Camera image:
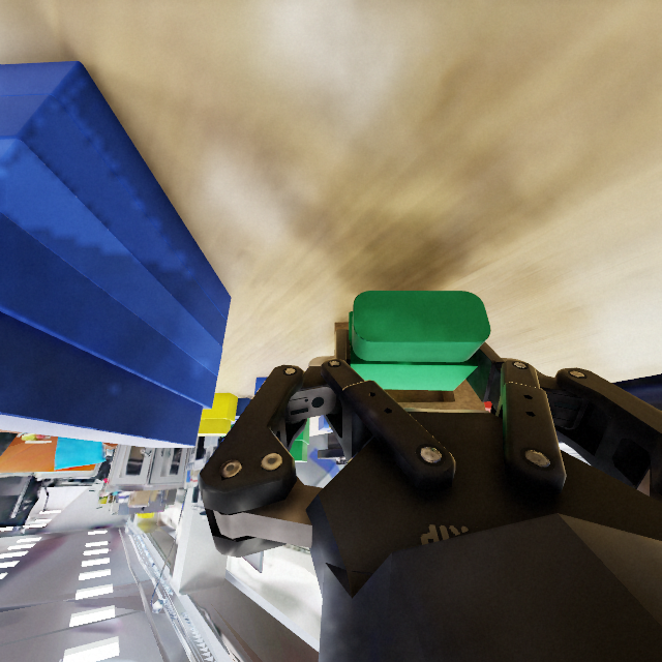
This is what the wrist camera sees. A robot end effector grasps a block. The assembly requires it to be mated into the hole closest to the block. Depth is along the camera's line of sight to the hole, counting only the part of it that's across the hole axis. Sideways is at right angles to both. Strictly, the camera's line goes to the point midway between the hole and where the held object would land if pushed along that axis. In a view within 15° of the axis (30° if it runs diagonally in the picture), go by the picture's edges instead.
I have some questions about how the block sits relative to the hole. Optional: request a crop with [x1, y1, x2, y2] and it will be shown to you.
[300, 260, 490, 450]
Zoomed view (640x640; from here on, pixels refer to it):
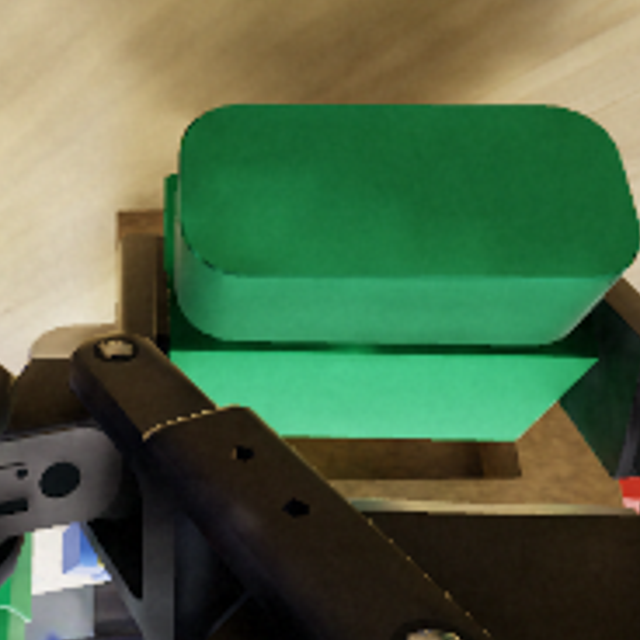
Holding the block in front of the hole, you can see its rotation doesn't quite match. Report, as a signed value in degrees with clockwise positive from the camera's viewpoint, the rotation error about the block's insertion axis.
+2 degrees
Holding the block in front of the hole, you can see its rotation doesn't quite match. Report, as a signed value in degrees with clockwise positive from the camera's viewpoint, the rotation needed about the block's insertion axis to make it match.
-2 degrees
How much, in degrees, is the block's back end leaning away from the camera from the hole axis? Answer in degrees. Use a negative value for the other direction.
4
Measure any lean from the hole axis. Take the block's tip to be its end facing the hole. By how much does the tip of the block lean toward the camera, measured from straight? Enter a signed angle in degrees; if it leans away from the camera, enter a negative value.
4°
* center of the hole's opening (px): [352, 402]
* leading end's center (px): [331, 355]
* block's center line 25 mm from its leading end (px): [355, 296]
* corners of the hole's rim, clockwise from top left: [197, 333], [493, 327], [522, 478], [204, 482]
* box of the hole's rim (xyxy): [197, 327, 522, 482]
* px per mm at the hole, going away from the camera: 4.4
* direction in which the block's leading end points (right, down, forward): [0.04, 0.50, 0.87]
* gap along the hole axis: 30.0 mm
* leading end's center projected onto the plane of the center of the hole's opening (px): [310, 402]
